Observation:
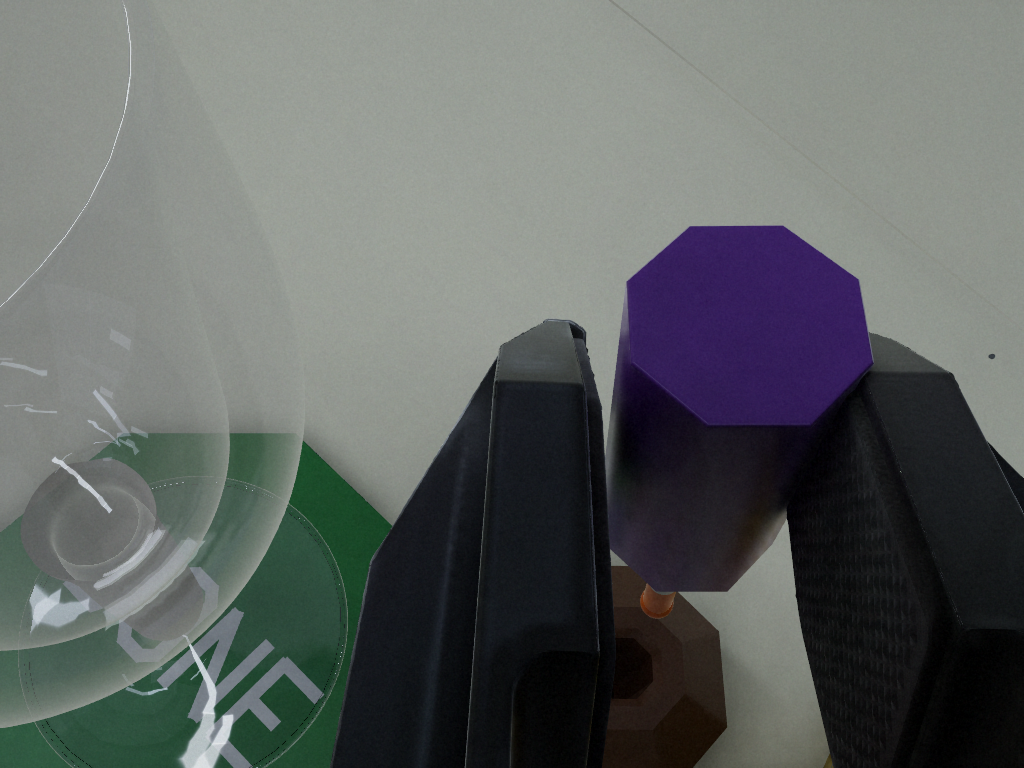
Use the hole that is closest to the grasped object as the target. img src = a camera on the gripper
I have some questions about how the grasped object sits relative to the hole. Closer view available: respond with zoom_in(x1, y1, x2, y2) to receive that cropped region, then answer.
zoom_in(510, 428, 850, 768)
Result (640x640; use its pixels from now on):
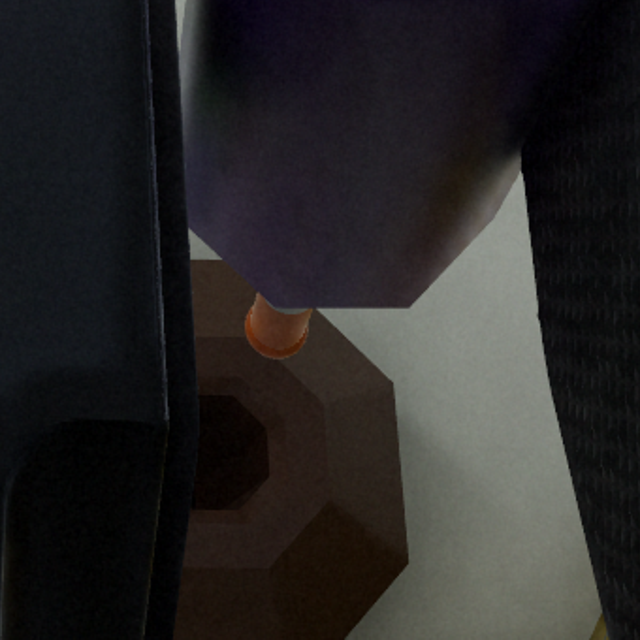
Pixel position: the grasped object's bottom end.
[273, 335]
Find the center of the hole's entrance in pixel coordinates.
[216, 449]
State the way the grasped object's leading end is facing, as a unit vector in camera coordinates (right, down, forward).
[0.03, 0.47, 0.88]
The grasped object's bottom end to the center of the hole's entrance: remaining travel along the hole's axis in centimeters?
4.92 cm
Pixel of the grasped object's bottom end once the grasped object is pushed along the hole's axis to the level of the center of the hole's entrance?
[158, 447]
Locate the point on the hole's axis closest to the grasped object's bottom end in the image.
[349, 339]
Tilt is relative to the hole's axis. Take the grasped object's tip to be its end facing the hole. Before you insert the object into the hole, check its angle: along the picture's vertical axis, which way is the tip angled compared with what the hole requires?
Down
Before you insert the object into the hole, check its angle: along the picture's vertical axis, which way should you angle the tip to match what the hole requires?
Up
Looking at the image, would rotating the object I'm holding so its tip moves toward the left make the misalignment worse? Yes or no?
No
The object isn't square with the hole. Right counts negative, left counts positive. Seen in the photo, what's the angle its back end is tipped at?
7.6°
